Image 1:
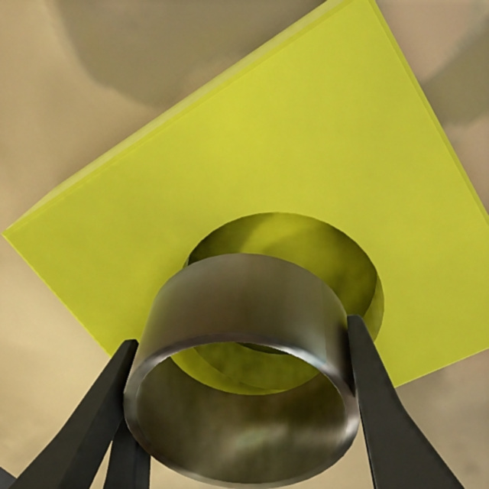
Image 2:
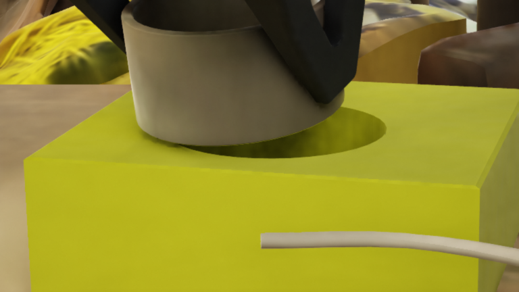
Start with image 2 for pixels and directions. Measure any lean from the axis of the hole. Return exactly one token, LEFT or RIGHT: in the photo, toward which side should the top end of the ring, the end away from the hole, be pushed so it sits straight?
RIGHT

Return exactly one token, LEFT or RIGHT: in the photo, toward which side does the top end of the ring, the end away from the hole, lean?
LEFT

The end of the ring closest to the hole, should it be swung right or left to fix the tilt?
It should be swung left.

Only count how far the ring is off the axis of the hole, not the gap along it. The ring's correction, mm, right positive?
9 mm

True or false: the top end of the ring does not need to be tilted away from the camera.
False

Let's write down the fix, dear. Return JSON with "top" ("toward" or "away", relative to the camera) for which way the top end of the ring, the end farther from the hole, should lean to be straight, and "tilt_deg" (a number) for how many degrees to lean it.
{"top": "away", "tilt_deg": 6.5}

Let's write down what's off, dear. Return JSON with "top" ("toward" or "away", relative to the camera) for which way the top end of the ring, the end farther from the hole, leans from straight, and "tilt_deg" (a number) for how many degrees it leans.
{"top": "toward", "tilt_deg": 6.5}

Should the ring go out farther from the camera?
No
